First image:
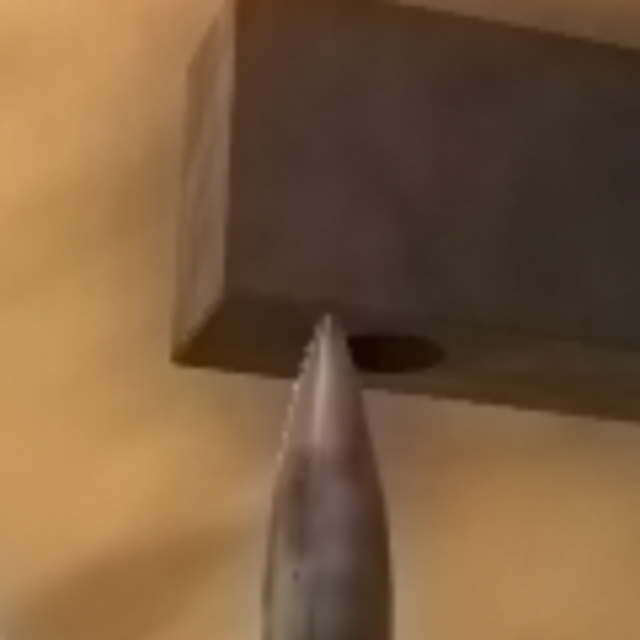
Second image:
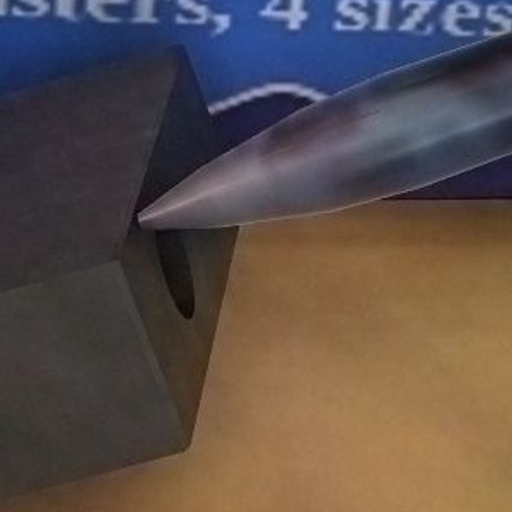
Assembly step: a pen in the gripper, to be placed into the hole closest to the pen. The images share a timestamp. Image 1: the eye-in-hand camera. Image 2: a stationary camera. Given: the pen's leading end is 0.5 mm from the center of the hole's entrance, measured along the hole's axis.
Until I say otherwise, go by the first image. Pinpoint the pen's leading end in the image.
(328, 318)
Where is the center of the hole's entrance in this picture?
(386, 353)
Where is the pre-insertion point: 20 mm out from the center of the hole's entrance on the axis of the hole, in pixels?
(382, 587)
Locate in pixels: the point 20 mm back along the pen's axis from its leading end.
(327, 560)
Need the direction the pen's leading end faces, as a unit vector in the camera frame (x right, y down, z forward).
[0.00, -0.93, 0.36]
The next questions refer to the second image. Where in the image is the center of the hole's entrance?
(175, 264)
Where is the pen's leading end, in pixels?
(141, 221)
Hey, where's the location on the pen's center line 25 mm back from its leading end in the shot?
(423, 123)
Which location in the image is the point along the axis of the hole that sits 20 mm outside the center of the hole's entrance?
(397, 202)
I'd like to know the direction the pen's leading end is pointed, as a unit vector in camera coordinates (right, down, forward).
[-0.93, 0.33, 0.18]
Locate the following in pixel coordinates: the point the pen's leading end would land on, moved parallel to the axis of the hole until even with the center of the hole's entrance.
(135, 223)
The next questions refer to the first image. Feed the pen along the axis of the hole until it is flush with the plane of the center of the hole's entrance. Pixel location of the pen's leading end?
(329, 312)
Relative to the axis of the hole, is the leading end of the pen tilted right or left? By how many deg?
Left, 1°
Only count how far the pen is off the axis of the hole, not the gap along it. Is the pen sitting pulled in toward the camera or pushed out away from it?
Pulled in toward the camera, 9.4 mm.
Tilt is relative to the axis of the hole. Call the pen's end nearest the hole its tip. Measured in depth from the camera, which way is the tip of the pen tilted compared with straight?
Away from the camera
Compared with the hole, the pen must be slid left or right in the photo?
Right
